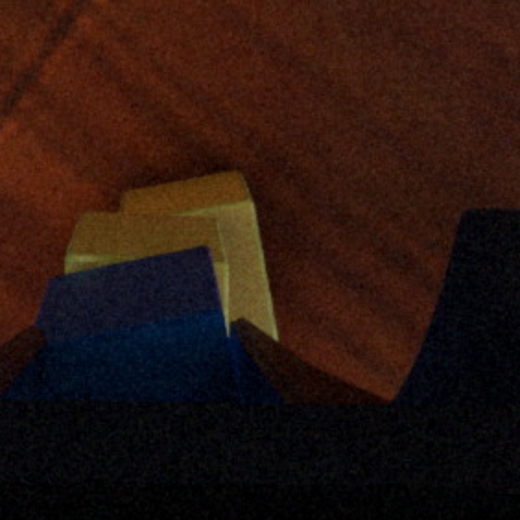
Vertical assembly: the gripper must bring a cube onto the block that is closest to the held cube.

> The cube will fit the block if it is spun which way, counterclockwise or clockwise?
clockwise

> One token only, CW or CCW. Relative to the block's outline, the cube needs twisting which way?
CW

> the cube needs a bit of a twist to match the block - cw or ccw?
cw

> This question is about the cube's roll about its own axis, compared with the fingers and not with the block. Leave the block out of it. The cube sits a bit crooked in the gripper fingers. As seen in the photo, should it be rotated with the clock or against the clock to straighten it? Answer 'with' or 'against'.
with

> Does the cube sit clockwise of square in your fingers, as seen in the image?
No

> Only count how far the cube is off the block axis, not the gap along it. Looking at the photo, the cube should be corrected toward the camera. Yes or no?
No

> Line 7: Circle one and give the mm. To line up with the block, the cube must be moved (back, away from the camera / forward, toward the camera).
Back, away from the camera, 0.6 mm

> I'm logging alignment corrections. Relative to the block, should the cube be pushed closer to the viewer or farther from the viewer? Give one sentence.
It should be pushed farther from the viewer.
